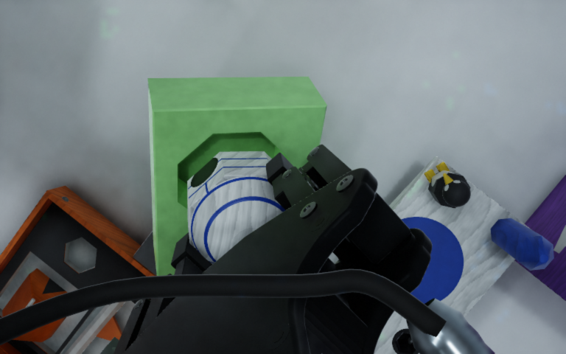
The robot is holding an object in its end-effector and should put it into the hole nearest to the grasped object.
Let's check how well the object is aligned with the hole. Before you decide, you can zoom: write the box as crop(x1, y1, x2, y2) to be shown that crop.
crop(160, 90, 360, 290)
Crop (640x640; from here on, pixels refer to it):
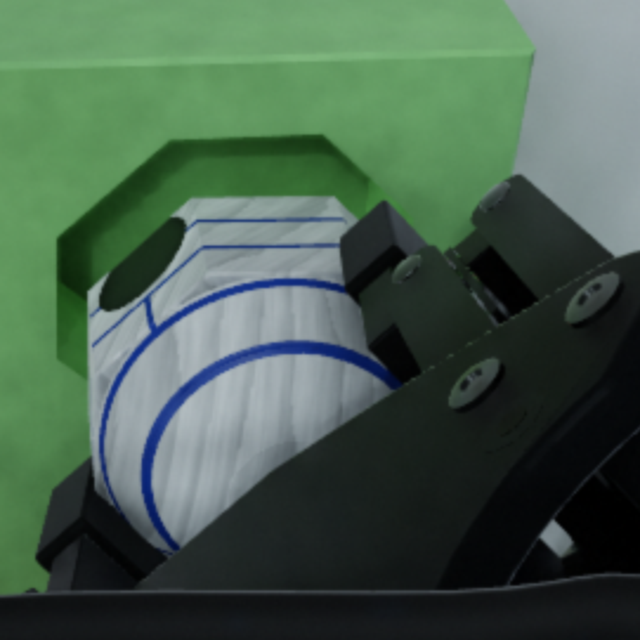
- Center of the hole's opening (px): (235, 288)
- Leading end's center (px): (256, 347)
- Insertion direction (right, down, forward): [-0.26, -0.58, 0.77]
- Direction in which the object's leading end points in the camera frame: [-0.19, -0.45, 0.87]
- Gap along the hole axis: 9.1 mm
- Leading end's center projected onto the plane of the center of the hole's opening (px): (241, 300)
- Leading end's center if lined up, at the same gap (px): (250, 335)
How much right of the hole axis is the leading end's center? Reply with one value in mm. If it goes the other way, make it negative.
+0.2
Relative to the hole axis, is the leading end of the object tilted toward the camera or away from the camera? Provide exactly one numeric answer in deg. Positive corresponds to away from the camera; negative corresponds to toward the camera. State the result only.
+10.6
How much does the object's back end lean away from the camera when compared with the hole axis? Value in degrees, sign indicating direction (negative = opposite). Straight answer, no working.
-10.6
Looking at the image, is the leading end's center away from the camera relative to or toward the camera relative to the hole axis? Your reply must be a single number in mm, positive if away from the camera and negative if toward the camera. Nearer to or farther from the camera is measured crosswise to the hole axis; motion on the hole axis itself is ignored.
+2.0
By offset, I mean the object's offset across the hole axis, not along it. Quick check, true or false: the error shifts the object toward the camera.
False
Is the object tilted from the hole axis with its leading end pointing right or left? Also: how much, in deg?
Right, 1.7°
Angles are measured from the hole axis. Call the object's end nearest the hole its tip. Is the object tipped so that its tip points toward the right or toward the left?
Its tip points toward the right.
